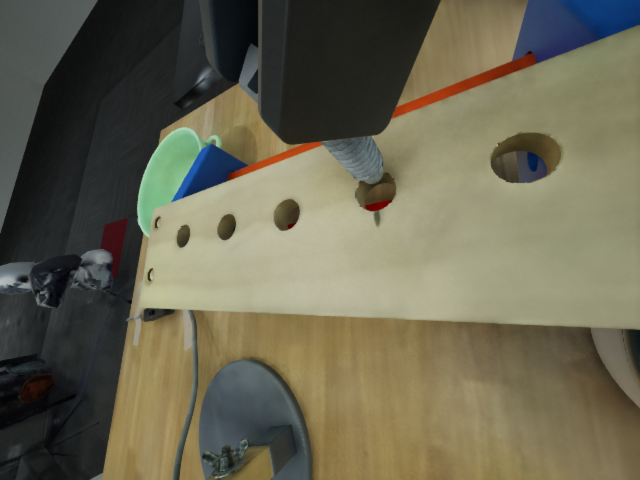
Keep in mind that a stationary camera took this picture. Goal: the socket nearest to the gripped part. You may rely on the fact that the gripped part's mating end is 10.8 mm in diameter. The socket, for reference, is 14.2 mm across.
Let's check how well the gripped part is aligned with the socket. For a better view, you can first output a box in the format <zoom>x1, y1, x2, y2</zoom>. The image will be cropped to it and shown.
<zoom>320, 120, 430, 230</zoom>
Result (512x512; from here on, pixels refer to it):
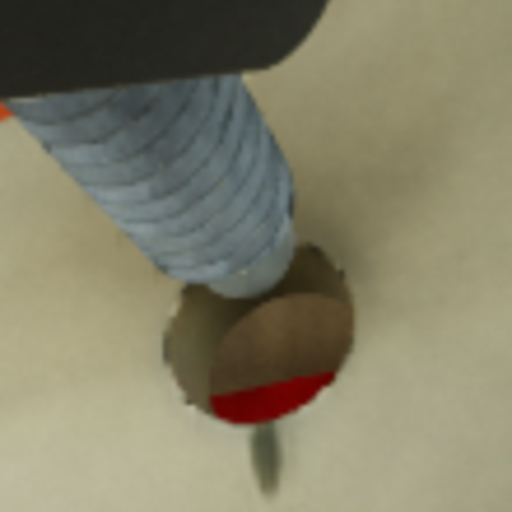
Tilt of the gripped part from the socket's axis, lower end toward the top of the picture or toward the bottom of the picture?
Up
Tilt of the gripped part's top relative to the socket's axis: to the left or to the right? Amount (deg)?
0°
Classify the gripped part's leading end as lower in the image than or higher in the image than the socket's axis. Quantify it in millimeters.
Higher, 5 mm
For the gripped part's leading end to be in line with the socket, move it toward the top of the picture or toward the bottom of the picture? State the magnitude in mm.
Down, 5 mm
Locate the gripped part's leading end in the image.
[248, 254]
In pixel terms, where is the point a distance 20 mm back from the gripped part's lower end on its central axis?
[152, 122]
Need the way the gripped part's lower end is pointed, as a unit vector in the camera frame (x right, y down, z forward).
[0.49, 0.14, 0.86]
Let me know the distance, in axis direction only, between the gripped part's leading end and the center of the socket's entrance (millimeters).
2 mm
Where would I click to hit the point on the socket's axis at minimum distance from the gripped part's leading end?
[248, 322]
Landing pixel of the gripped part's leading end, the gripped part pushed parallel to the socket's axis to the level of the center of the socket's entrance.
[256, 265]
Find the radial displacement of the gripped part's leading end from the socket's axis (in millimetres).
5 mm
